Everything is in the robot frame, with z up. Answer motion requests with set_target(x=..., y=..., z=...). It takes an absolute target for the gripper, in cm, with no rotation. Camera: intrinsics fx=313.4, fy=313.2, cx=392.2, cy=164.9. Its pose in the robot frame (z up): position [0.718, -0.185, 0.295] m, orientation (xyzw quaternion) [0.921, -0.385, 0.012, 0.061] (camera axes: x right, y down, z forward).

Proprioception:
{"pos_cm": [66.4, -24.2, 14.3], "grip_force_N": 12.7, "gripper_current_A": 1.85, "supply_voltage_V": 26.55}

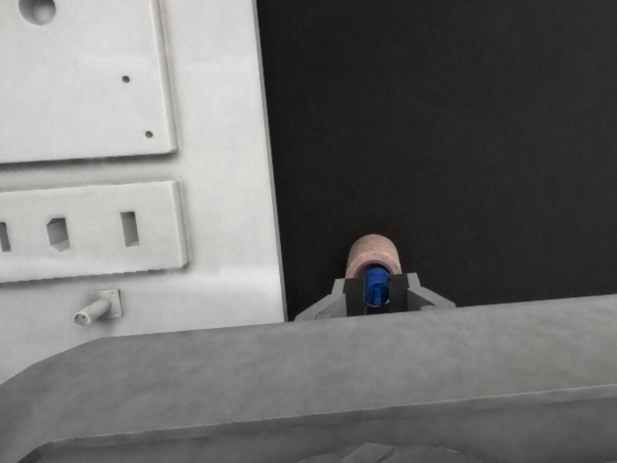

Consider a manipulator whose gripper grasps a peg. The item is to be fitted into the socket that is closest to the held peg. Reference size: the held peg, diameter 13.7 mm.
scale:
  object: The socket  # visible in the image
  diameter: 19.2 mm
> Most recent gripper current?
1.85 A
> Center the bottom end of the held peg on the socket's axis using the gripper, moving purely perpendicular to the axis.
set_target(x=66.1, y=-24.2, z=14.3)
